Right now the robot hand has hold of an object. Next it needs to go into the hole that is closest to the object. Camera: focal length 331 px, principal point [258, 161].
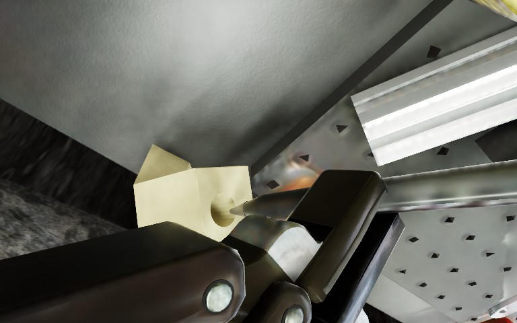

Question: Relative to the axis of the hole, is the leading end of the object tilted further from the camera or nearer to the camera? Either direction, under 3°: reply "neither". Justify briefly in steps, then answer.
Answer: If it were straight, the object would be seen about 43° from end-on
It's seen about 43° from end-on
Its back end leans 43 - 43 = 0°
=> neither

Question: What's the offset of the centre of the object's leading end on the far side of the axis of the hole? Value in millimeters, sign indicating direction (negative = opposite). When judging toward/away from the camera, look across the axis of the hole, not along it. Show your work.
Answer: Leading end at [231, 211], hole at [223, 209]
Gap along the axis ≈ 2.2 mm
Pushed straight in, it lands at [227, 211]
Its miss has a component of 3.9 px further from the camera
Scale that way ≈ 1.82 px/mm
Offset = 3.9 / 1.82 = 2.1 mm
=> 2.1

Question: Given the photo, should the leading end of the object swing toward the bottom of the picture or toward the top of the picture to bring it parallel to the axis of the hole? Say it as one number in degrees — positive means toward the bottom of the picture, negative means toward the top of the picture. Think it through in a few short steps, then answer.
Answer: Leading end at [231, 211]
50 mm back along its center line: [340, 200]
If it were straight, that would be at [339, 198]
The difference has a component of 1.4 px toward the bottom of the picture
At about 3.24 px/mm, that's 1.4 / 3.24 = 0.4 mm
Its back end leans asin(0.4 / 50) = 0° that way
=> 0
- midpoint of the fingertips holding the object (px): [363, 195]
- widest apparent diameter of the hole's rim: 34 px
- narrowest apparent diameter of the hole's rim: 26 px
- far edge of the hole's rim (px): [235, 208]
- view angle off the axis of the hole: 41°
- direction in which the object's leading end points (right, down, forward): [-0.73, 0.17, 0.66]
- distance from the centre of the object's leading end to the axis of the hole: 2.3 mm
